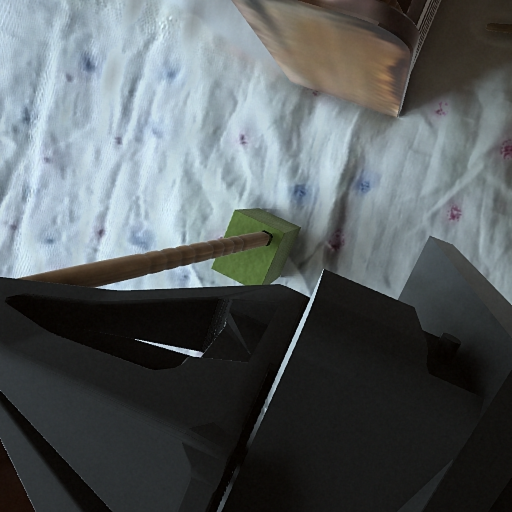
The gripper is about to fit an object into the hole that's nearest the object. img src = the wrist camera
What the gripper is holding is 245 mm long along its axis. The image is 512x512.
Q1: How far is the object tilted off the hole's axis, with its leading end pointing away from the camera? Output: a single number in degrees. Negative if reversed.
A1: -11
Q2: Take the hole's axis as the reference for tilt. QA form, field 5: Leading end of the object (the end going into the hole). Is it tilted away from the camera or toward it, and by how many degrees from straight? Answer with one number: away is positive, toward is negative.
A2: -11°
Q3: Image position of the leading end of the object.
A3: (263, 238)
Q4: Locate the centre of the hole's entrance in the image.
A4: (265, 238)
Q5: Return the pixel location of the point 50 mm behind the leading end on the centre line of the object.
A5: (213, 249)
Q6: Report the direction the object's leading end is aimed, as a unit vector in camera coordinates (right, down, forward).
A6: [0.46, -0.13, 0.88]
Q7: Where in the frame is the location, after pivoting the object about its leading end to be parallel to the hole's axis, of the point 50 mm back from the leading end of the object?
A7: (234, 247)
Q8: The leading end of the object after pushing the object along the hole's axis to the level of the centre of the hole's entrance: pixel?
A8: (265, 237)
